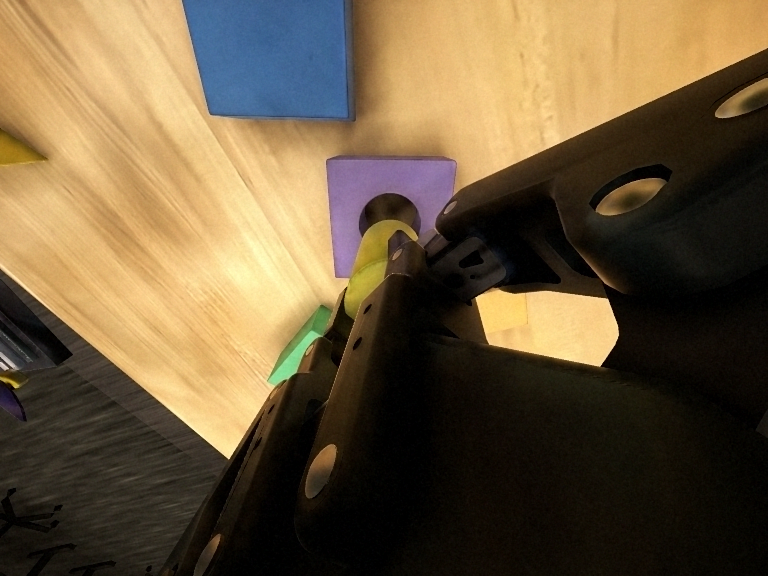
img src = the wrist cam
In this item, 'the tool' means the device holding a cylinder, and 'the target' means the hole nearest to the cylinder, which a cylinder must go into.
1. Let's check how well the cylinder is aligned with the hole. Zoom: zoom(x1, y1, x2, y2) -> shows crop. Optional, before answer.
zoom(320, 170, 510, 360)
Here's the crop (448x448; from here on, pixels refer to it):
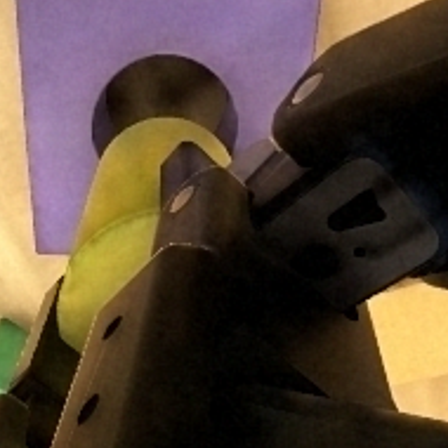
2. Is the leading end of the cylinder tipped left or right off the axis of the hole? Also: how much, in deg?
Right, 0.2°
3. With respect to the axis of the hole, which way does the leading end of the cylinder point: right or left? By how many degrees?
Right, 0.2°
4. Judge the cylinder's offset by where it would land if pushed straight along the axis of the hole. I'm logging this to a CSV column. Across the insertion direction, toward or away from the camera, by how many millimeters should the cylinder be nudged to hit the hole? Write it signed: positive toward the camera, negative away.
14.1
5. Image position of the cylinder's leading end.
[165, 187]
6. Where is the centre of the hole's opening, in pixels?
[164, 130]
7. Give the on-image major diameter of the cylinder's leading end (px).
141 px
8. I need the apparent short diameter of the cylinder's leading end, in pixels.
136 px
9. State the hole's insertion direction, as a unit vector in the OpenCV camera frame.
[0.01, -0.48, 0.88]
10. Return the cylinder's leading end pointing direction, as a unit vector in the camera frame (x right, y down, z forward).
[0.02, -0.42, 0.91]
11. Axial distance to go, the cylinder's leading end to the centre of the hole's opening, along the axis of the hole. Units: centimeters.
0.56 cm
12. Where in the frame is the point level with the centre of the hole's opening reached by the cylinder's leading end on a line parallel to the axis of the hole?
[165, 180]
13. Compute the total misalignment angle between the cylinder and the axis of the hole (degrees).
4.1°
